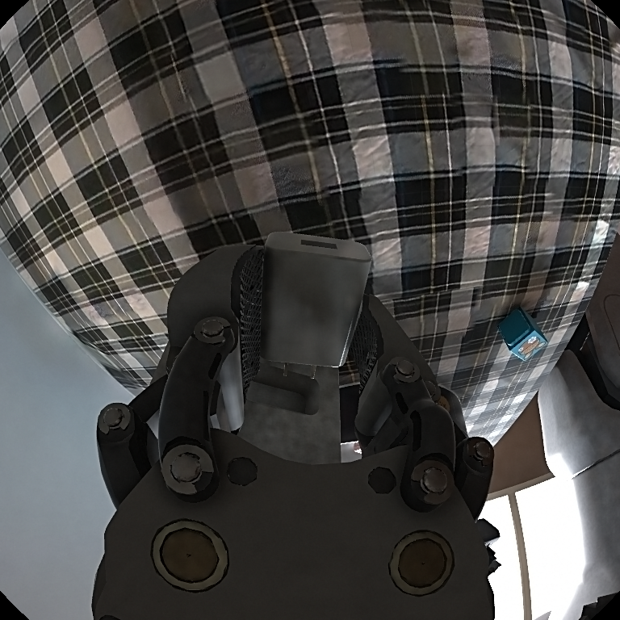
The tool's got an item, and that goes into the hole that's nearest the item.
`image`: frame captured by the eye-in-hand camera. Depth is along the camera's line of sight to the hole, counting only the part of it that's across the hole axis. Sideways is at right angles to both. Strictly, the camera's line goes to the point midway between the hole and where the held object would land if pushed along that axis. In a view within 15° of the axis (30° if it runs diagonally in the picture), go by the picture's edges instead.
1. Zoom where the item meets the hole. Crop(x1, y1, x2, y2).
crop(160, 240, 440, 520)
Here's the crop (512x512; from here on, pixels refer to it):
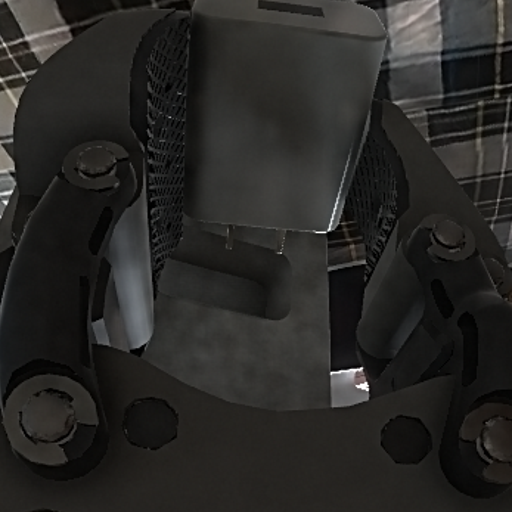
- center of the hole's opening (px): [224, 271]
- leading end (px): [253, 246]
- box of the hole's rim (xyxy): [146, 218, 292, 324]
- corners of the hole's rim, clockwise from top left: [161, 218], [292, 254], [290, 324], [146, 289]
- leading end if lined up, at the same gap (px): [235, 255]
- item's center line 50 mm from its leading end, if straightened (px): [346, 111]
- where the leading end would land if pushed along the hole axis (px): [241, 262]
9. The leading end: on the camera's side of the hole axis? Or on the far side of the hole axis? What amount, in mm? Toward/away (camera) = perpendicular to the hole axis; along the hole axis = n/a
far side, 6 mm
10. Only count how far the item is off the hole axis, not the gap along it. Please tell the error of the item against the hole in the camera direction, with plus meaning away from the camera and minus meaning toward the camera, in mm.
+6 mm
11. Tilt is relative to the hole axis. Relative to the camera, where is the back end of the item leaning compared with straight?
Away from the camera
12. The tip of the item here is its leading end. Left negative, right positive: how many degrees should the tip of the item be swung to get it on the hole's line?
-18°
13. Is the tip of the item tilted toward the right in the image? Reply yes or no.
yes
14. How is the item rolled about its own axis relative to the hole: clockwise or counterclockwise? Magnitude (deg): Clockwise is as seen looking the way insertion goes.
clockwise, 1°
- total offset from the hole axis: 6 mm
